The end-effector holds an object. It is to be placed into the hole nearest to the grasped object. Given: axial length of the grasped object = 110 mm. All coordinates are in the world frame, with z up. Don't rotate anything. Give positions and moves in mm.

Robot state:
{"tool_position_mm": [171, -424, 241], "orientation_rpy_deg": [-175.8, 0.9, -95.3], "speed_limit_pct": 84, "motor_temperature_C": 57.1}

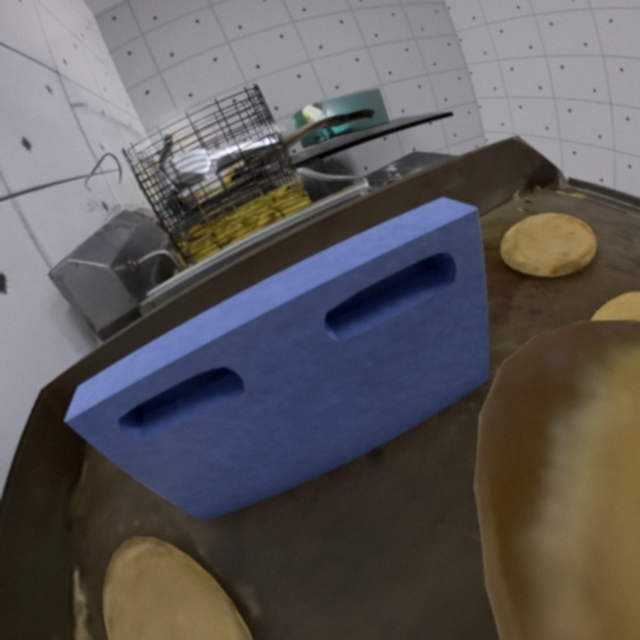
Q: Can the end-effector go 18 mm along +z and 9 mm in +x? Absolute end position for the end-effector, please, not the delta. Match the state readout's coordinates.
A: [180, -424, 259]
